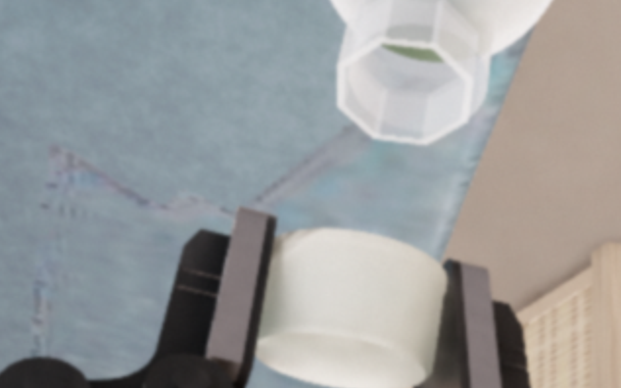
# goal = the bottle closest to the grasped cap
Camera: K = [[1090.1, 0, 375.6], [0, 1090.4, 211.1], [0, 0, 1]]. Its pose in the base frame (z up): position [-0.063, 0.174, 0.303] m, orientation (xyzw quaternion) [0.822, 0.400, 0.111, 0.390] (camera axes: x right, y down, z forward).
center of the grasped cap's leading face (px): [355, 268]
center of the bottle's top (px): [404, 93]
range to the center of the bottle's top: 19.8 cm
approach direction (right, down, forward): [0.13, -0.73, 0.67]
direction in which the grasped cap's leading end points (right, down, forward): [0.15, -0.89, 0.42]
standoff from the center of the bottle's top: 31 mm
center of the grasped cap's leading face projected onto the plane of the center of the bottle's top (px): [378, 142]
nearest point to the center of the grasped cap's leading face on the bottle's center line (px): [382, 220]

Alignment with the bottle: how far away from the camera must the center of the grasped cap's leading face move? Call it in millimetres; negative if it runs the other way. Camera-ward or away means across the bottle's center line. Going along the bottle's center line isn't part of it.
-13

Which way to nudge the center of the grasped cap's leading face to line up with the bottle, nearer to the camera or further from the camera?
nearer

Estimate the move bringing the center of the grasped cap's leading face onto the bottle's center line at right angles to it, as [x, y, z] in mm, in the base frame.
[-6.5, 12.0, 0.0]

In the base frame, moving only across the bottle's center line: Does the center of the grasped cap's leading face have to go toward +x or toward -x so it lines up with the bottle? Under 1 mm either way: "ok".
-x

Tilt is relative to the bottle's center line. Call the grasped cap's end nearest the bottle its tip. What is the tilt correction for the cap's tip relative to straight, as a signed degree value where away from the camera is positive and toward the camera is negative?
+17°

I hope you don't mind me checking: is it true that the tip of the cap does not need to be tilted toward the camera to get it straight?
Yes

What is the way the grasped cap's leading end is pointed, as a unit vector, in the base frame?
[-0.20, 0.21, -0.96]

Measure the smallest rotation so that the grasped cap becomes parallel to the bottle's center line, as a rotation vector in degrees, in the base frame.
[-12, -12, 0]

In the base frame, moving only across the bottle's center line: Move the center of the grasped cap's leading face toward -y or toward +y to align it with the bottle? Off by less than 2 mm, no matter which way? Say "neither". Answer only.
+y
